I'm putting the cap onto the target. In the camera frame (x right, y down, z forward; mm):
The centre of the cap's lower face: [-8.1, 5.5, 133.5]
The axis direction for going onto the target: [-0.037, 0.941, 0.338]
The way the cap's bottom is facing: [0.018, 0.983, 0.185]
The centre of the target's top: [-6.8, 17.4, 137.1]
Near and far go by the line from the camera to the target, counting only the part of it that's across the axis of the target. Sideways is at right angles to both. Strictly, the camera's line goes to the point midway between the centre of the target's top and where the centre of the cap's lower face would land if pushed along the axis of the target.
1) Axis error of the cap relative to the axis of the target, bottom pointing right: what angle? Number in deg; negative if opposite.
3
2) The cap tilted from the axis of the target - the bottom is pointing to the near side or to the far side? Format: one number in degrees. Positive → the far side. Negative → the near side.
-9
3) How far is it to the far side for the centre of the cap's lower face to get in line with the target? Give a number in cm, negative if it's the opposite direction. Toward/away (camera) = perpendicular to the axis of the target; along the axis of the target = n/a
-0.07
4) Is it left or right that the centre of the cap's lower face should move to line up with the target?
right
